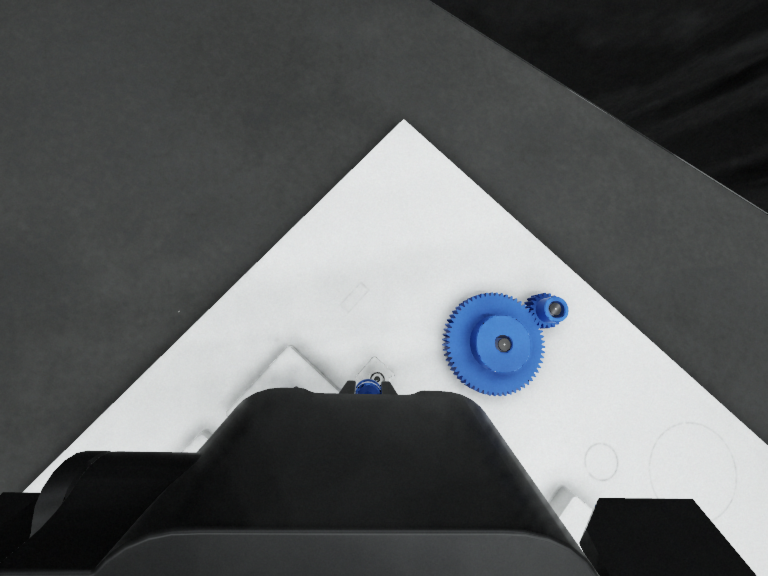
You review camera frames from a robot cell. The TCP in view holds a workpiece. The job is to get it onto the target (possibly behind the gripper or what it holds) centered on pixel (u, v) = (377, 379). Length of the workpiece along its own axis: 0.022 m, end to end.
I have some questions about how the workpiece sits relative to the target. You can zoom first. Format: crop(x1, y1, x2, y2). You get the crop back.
crop(310, 330, 410, 430)
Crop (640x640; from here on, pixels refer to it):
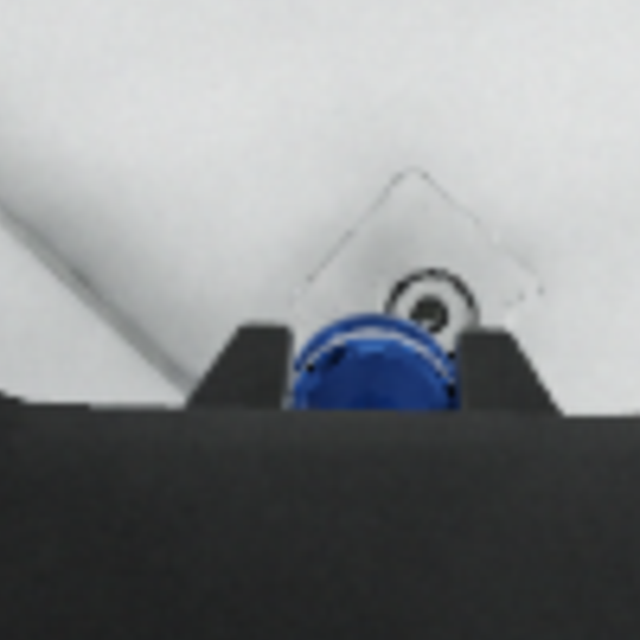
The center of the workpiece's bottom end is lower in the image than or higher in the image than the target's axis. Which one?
lower
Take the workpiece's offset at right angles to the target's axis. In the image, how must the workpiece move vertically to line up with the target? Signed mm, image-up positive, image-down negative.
+4.5 mm
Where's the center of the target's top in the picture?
(431,318)
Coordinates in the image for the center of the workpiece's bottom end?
(372,402)
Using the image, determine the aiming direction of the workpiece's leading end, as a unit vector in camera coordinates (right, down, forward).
[-0.04, 0.17, 0.99]
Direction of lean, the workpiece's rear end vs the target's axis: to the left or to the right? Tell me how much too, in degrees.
Can't tell exactly from this view: somewhere between 9° left and 27° right. I'd look again from closer, or from another side.
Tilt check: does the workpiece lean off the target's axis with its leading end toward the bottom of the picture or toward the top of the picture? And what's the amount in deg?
Hard to tell from this view: somewhere between 25° up and 10° down. I'd look again from closer, or from another side.
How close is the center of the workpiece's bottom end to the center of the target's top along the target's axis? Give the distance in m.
Can't tell exactly when looking along the axis: roughly 0.0040 to 0.0250 m. A side view would help.
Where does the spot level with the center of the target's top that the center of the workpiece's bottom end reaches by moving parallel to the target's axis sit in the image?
(362,372)
